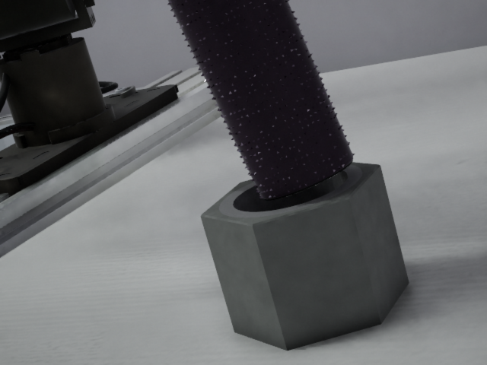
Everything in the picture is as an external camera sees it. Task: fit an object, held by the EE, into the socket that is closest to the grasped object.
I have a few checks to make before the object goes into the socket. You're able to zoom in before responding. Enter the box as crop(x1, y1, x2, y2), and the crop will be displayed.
crop(140, 0, 440, 300)
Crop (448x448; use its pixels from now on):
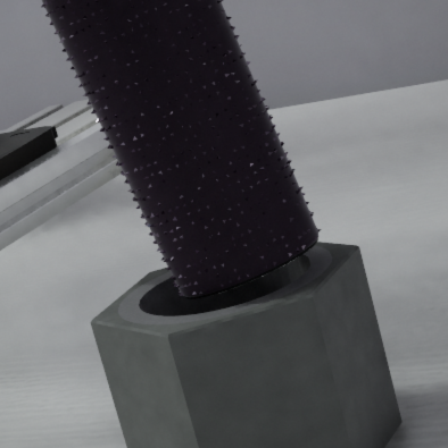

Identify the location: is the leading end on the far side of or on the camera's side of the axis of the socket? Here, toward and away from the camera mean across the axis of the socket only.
camera's side

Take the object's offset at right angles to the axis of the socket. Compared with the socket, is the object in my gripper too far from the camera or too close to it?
It's too close to the camera.

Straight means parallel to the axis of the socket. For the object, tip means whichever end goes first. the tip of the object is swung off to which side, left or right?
right

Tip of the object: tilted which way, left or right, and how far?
9° to the right

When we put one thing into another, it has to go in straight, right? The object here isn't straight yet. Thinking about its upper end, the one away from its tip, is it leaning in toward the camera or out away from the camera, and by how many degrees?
Out away from the camera, 6 degrees.

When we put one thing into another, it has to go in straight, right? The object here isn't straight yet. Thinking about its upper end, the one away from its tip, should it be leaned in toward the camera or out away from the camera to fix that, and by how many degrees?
In toward the camera, 6 degrees.
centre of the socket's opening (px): (224, 282)
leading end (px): (251, 268)
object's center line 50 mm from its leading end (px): (163, 71)
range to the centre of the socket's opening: 38.4 cm
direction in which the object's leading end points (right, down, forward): [0.41, 0.90, 0.14]
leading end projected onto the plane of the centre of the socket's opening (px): (255, 281)
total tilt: 11°
